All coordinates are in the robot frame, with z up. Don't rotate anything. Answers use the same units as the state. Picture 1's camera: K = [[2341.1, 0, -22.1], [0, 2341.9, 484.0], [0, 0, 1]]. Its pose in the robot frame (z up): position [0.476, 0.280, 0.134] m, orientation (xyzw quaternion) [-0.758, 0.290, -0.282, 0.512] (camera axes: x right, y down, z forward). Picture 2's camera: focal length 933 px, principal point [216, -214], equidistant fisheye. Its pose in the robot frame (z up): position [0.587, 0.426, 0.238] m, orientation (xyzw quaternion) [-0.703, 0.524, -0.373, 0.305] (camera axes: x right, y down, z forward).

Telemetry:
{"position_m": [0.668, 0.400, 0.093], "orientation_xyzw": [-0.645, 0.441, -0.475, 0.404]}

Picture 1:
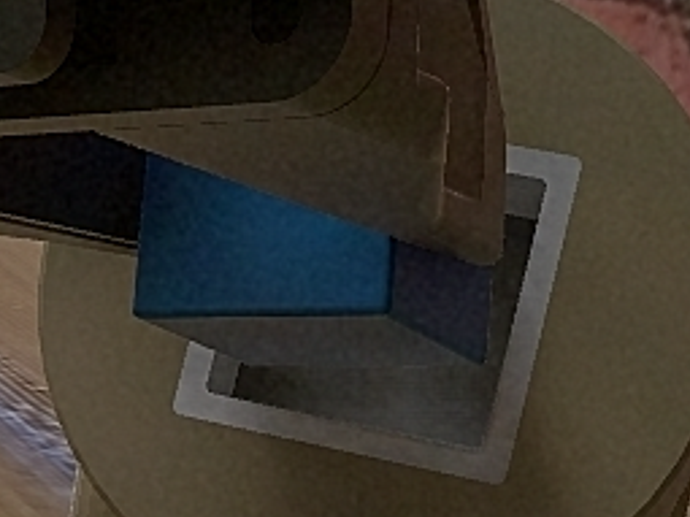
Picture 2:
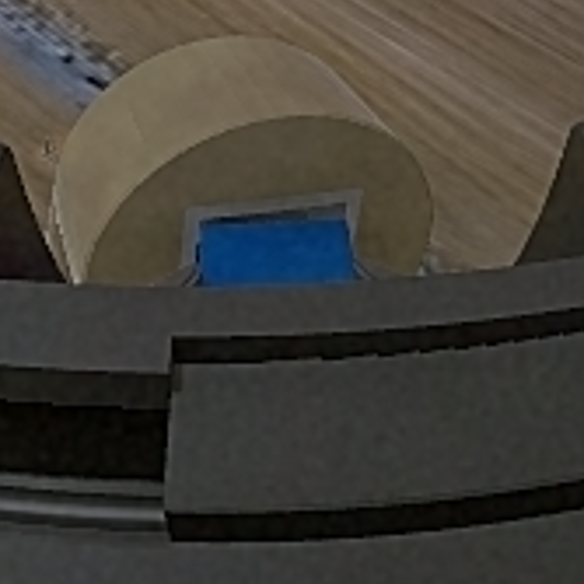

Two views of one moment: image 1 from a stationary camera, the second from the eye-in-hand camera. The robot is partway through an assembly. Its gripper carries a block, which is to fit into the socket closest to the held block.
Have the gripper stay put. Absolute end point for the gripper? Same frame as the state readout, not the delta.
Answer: [0.668, 0.400, 0.093]
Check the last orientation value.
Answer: [-0.645, 0.441, -0.475, 0.404]
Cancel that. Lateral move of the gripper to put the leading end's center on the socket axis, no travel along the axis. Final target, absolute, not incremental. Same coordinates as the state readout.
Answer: [0.667, 0.399, 0.090]
